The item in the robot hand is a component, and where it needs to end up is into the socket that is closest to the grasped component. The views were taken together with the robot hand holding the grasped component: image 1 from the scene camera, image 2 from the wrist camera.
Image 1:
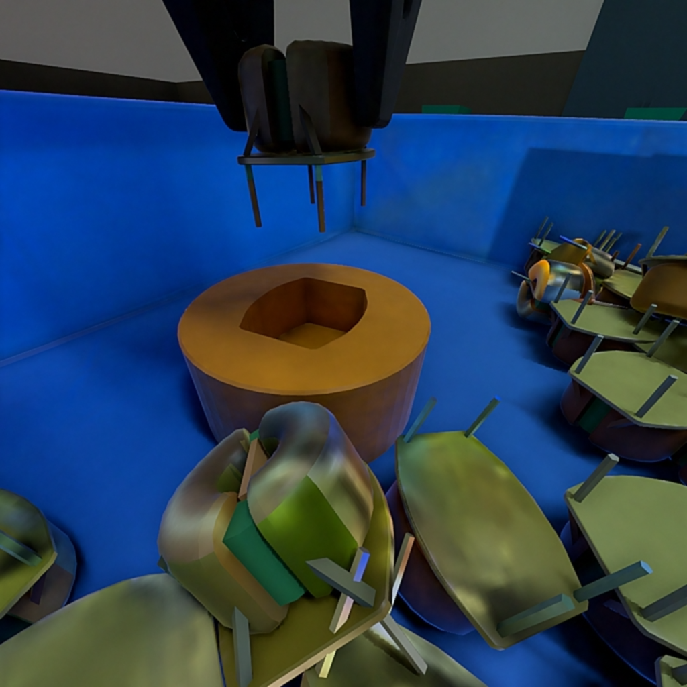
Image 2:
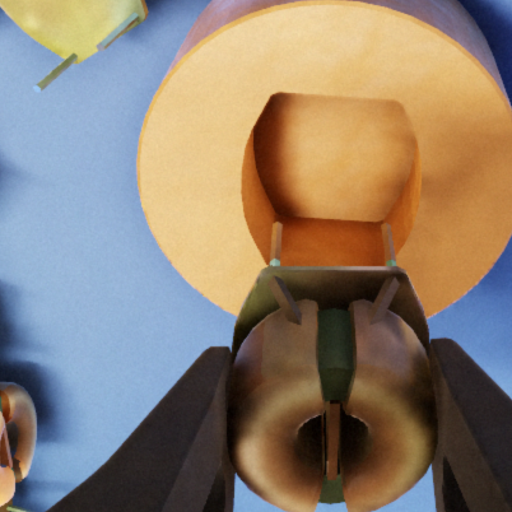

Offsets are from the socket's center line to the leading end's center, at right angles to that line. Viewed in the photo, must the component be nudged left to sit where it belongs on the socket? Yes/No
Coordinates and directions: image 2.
Yes

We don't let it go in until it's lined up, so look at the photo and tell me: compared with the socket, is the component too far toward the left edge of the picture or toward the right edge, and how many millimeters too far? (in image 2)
Toward the right edge, 1.0 mm

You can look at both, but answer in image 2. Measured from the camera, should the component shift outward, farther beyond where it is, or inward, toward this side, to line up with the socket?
Inward

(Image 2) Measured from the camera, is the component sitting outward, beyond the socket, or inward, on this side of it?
Outward

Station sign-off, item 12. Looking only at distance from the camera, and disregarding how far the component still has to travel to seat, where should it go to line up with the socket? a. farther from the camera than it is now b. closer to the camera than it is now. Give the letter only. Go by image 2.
b

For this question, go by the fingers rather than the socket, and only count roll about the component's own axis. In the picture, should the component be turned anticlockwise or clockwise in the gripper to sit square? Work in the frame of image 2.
anticlockwise

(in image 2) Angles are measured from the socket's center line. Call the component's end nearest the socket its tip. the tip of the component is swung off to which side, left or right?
left
